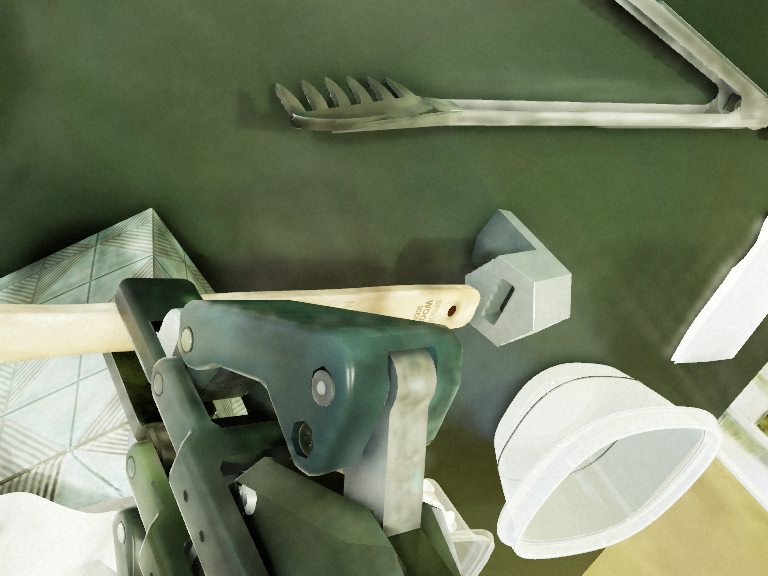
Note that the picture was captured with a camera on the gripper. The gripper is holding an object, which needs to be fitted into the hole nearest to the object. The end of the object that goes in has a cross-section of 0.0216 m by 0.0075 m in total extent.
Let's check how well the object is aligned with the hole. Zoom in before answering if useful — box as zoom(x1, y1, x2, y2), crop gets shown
zoom(320, 230, 550, 460)
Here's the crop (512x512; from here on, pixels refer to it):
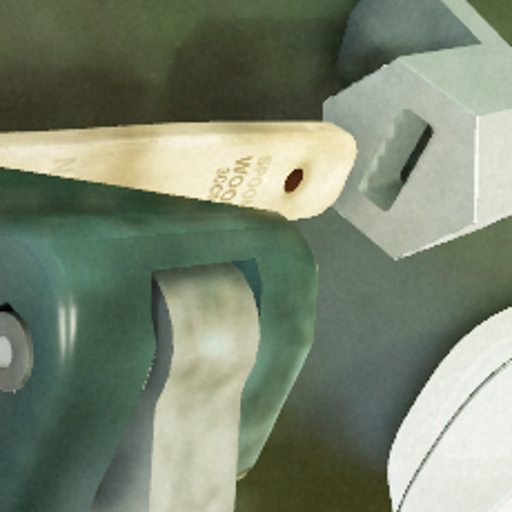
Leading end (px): (339, 168)
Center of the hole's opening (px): (395, 160)
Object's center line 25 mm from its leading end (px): (270, 172)
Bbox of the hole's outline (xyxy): [356, 104, 436, 214]
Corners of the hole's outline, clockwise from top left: (403, 104), (436, 129), (387, 214), (356, 189)
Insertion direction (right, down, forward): [0.68, -0.12, 0.72]
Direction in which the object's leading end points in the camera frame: [0.69, -0.02, 0.72]
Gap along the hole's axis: 2 mm
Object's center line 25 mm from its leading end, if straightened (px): (272, 185)
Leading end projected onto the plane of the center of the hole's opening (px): (344, 166)
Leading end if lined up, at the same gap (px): (389, 161)
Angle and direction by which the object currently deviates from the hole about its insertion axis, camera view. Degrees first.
8° counterclockwise
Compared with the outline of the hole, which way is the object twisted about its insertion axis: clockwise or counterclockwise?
It's twisted counterclockwise.
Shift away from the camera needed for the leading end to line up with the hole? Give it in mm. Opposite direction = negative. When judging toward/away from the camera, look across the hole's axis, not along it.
-13
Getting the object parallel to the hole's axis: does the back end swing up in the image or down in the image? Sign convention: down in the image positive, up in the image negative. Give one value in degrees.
6
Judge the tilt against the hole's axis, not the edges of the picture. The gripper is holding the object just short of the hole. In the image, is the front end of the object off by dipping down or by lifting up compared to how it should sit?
down
